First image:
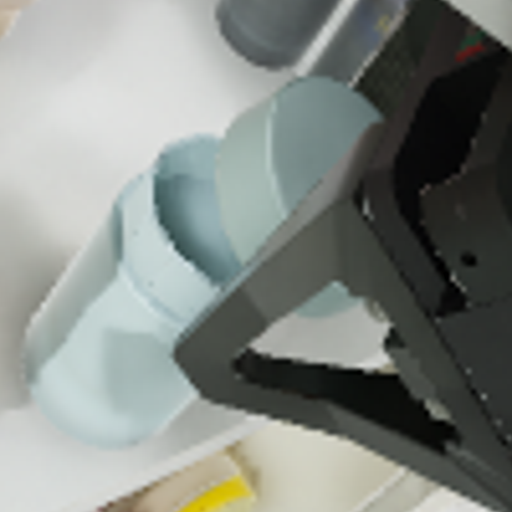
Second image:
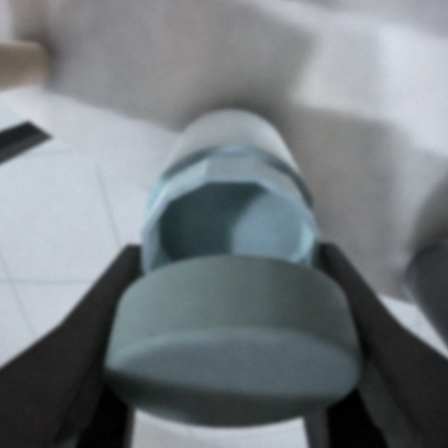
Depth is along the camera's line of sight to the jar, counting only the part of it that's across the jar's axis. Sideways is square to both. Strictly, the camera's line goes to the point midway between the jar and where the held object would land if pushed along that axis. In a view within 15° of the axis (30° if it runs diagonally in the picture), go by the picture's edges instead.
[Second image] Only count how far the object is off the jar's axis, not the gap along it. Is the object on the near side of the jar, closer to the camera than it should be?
No
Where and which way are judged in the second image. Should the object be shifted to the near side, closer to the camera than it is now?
Yes
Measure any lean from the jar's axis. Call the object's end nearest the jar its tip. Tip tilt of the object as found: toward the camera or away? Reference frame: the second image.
As found, the tip is tilted 18° toward the camera.
